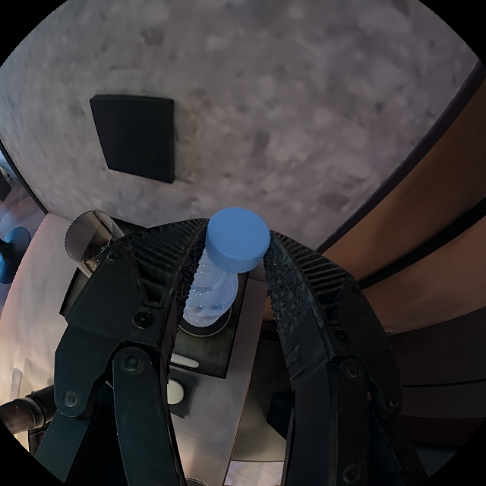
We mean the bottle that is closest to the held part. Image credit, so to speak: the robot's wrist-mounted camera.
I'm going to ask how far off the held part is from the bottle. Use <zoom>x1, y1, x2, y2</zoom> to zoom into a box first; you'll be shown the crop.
<zoom>170, 170, 310, 310</zoom>
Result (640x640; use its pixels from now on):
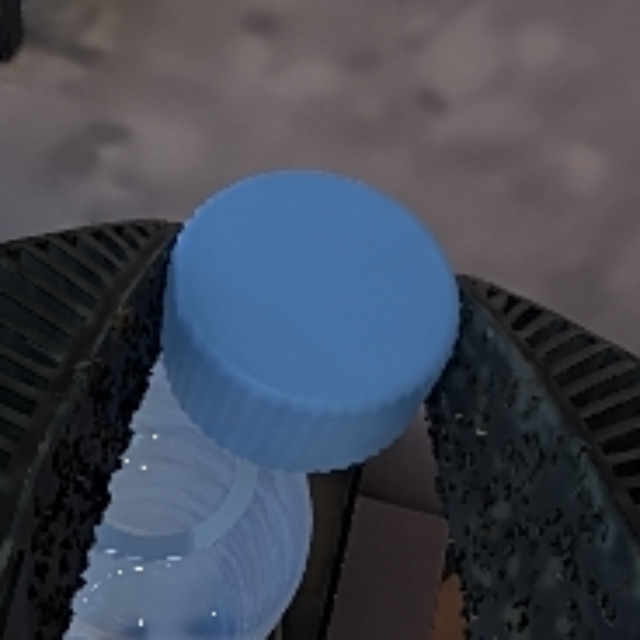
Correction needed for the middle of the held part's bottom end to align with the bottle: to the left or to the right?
Left
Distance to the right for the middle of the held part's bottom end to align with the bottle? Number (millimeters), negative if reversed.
-14.8
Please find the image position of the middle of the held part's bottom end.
(295, 349)
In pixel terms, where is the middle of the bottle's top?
(155, 429)
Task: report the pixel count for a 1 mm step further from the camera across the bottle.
6.7
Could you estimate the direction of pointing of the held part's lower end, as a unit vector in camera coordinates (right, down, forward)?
[-0.21, 0.53, 0.82]
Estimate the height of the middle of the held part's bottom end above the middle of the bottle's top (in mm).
30.1
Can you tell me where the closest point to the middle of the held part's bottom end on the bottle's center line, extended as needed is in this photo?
(164, 328)
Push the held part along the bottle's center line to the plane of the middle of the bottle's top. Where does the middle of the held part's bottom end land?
(260, 445)
